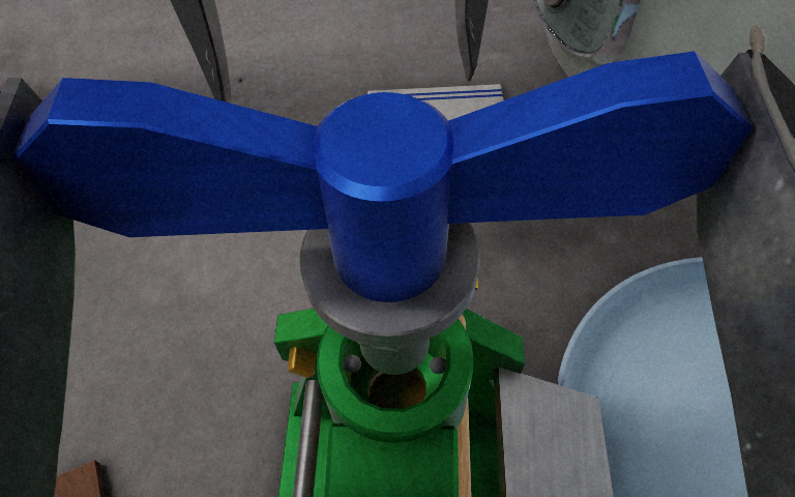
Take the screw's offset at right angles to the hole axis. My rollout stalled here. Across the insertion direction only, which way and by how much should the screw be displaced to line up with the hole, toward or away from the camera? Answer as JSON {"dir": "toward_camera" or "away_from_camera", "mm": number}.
{"dir": "away_from_camera", "mm": 2.0}
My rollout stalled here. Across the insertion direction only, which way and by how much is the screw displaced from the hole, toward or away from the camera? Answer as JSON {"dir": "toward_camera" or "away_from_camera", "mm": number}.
{"dir": "toward_camera", "mm": 2.0}
